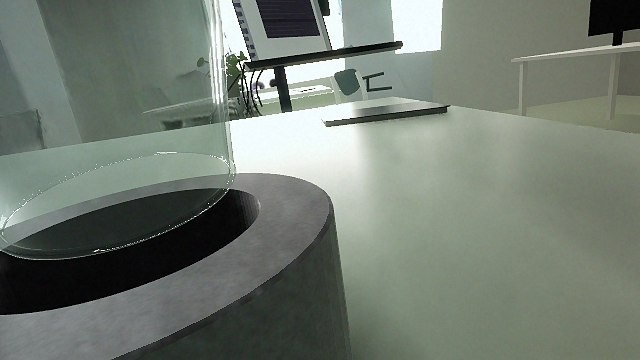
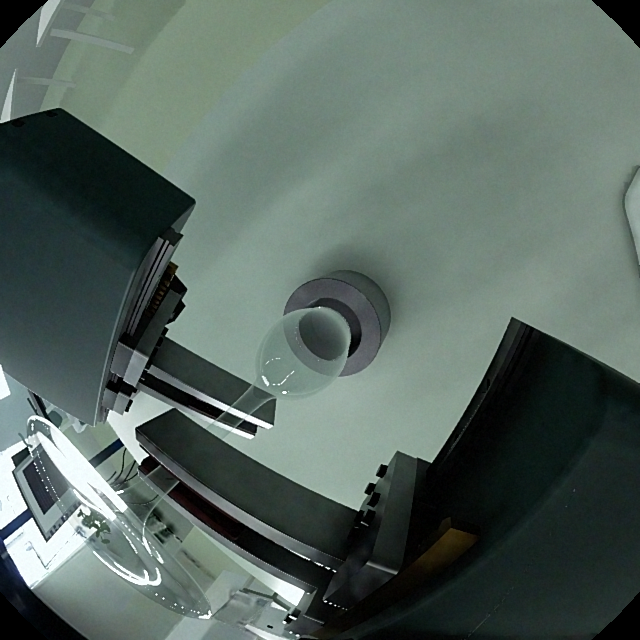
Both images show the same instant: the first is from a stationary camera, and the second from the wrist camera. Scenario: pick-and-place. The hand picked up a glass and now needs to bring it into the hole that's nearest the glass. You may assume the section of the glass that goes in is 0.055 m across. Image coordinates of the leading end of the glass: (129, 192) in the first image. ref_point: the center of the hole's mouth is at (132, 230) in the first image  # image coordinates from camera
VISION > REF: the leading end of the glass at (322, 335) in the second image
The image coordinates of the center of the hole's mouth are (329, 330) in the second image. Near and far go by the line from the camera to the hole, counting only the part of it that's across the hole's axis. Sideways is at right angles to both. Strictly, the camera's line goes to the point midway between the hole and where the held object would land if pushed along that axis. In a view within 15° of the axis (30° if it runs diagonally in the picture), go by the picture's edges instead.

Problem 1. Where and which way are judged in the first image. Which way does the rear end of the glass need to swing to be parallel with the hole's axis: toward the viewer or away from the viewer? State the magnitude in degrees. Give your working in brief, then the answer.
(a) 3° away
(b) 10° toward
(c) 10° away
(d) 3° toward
If it were straight, the glass would be seen about 78° from end-on
It's seen about 68° from end-on
Its rear end leans 78 - 68 = 10° toward the viewer, so its leading end points away from the viewer
Answer: c
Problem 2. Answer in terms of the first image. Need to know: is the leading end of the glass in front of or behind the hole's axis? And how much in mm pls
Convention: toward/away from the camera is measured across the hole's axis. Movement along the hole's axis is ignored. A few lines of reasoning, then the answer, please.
The first image: leading end at (129, 192), hole at (132, 230)
The second image: leading end at (322, 335), hole at (329, 330)
Let g be the gap along the axis, d the offset away from the first image's camera, and s the offset to the right in the first image
s ≈ 1.7 mm
In the first image it looks 8.5 mm out along the axis: 0.95 g + 0.3 d = 8.5
In the second image it looks 6.8 mm out along the axis: 0.48 g + 0.84 d + 0.25 s = 6.8
Solving: g = 8.0 mm, d = 3.0 mm
Answer: Behind, 3.0 mm
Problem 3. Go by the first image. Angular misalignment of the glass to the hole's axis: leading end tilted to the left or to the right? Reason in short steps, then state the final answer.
Leading end at (129, 192)
30 mm back along its center line: (79, 56)
If it were straight, that would be at (88, 56)
The difference has a component of 8.7 px to the left
At about 5.8 px/mm, that's 8.7 / 5.8 = 1.5 mm
Its rear end leans asin(1.5 / 30) = 3° that way, so its leading end points to the right
Answer: Right
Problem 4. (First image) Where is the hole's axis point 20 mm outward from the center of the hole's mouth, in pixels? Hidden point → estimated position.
(105, 144)
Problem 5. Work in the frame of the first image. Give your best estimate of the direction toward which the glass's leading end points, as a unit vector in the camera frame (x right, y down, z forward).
[0.09, 0.90, 0.44]
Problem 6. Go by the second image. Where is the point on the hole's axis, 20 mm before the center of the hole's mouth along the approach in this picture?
(320, 338)
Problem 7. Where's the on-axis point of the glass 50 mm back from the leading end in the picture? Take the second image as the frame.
(303, 352)
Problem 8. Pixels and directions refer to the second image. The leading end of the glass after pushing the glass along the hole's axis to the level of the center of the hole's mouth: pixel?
(325, 332)
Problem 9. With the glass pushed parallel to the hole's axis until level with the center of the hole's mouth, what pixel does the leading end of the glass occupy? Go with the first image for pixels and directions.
(139, 224)
